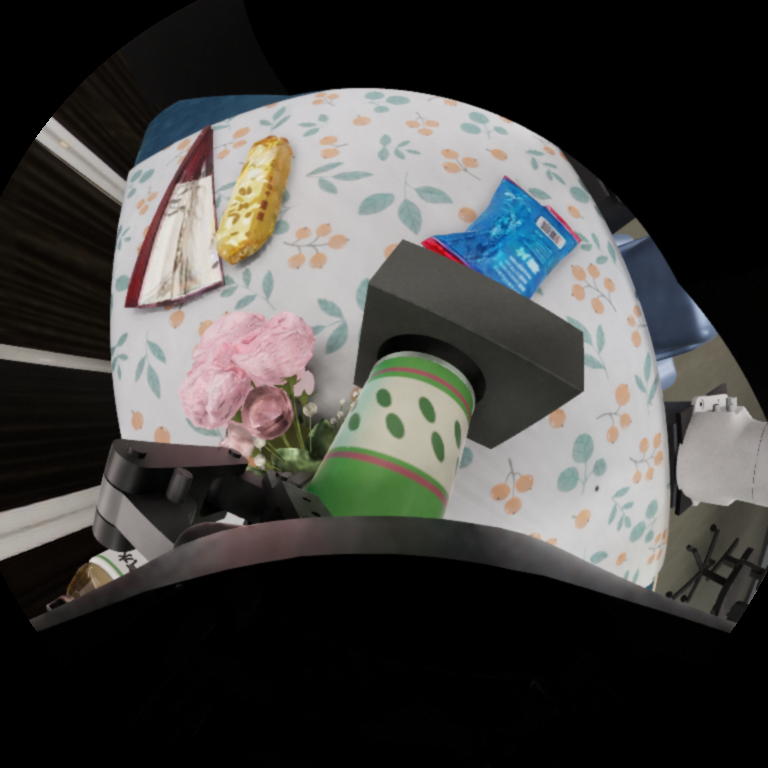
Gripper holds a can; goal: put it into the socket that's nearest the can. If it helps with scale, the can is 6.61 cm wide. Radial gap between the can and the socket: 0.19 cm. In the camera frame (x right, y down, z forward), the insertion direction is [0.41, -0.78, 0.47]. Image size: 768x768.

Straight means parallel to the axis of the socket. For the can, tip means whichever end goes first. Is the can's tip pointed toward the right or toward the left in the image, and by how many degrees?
Toward the left, 2°
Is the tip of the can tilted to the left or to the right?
The tip is tilted to the left.
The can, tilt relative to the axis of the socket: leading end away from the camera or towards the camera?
Away
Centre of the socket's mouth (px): (429, 376)
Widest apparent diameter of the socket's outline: 115 px
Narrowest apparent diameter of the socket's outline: 65 px
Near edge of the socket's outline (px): (444, 341)
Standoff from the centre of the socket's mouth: 0.010 m
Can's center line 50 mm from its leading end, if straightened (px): (388, 467)
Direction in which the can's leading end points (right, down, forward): [0.36, -0.70, 0.61]
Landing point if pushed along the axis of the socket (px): (426, 380)
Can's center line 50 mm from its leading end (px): (393, 464)
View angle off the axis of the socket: 57 degrees
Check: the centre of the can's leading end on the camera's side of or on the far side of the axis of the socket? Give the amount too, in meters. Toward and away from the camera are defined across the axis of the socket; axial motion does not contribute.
Far side, 0.006 m
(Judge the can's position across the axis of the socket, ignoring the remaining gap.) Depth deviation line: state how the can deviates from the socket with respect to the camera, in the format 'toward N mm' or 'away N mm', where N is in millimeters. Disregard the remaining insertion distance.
away 6 mm
